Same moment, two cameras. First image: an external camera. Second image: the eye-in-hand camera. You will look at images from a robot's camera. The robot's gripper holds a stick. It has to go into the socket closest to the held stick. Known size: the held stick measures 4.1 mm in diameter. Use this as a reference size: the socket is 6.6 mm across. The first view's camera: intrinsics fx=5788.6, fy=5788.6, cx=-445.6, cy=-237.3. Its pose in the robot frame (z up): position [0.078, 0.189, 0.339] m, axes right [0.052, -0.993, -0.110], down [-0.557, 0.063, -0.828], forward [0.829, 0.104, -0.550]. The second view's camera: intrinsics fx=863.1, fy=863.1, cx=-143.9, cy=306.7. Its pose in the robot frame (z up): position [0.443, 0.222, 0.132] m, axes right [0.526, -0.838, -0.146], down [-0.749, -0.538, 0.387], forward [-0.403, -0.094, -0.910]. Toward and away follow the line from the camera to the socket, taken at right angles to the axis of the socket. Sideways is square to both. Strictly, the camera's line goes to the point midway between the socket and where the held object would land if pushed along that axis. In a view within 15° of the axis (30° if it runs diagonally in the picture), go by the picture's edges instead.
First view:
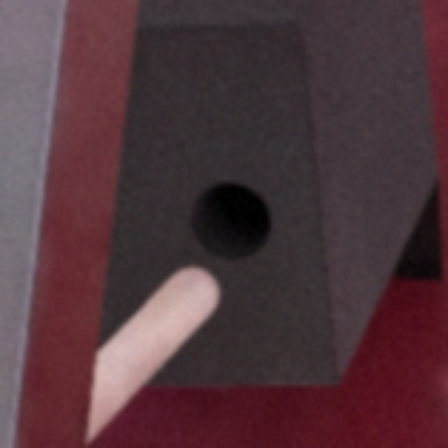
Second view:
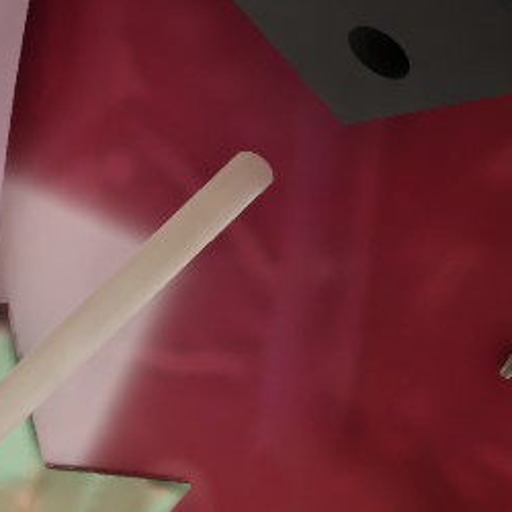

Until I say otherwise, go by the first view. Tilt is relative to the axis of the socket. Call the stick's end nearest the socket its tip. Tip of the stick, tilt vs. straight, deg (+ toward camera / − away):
-6°
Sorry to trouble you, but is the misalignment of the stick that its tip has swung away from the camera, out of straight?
Yes
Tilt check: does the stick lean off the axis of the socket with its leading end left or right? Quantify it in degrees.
5° right
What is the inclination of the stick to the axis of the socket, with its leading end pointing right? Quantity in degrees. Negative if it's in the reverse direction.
5
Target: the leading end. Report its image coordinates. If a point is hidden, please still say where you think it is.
(195, 291)
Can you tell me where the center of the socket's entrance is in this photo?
(230, 221)
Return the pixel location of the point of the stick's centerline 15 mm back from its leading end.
(149, 338)
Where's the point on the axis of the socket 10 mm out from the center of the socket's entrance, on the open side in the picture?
(206, 265)
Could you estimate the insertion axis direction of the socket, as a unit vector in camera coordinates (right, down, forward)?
[0.30, -0.28, 0.91]
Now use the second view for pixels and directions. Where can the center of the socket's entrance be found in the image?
(378, 52)
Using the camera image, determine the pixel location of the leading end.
(257, 165)
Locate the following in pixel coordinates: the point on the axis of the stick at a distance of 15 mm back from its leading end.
(147, 270)
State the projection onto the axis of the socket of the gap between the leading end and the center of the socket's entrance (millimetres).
15.1
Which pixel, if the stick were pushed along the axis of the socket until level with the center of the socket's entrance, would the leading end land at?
(377, 54)
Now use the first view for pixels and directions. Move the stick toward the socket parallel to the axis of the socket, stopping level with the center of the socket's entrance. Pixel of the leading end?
(232, 224)
